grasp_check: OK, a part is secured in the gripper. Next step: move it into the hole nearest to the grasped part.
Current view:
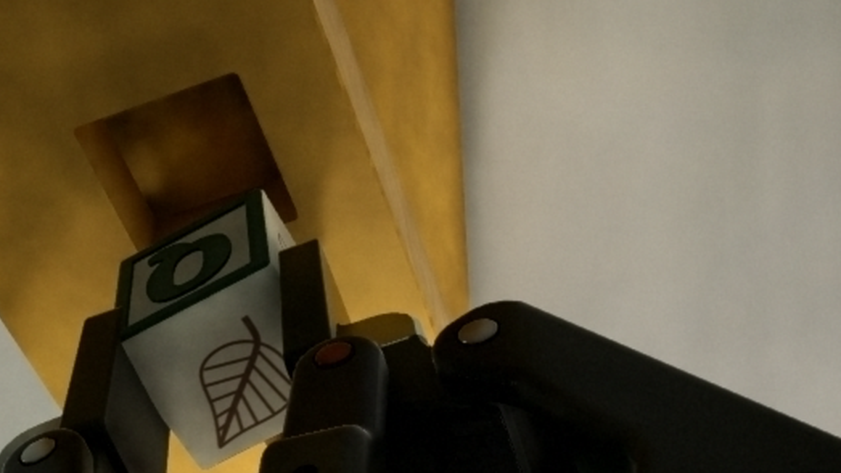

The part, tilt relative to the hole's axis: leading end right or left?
left

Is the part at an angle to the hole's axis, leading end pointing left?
yes

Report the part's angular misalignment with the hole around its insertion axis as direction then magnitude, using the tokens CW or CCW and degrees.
CCW 8

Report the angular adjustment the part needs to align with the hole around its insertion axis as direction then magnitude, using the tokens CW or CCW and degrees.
CW 8

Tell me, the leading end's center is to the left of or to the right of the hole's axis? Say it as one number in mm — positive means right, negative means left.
10

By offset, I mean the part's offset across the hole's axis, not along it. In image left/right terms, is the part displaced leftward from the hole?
No

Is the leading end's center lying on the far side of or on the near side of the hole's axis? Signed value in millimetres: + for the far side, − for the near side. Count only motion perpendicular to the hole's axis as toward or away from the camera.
13

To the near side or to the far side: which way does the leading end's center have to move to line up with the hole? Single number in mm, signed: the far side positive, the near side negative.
-13

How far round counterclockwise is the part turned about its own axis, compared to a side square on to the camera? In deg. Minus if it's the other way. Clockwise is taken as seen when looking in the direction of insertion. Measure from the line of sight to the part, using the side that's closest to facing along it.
28

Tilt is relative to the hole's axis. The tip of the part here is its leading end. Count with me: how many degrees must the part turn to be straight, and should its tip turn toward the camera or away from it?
7 degrees, toward the camera.

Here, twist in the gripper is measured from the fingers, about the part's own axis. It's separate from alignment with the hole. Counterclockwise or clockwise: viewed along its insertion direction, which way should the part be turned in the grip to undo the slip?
It should be turned clockwise in the grip.

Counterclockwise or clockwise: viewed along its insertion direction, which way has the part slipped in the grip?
It has slipped counterclockwise in the grip.

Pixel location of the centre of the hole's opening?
[188, 175]

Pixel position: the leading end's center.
[229, 285]

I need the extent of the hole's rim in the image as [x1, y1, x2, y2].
[70, 70, 300, 267]

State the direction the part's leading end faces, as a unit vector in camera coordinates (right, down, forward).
[-0.05, -0.50, 0.86]

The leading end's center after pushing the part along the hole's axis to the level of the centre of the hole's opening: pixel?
[233, 239]

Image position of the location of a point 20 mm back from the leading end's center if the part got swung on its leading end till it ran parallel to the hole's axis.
[223, 353]
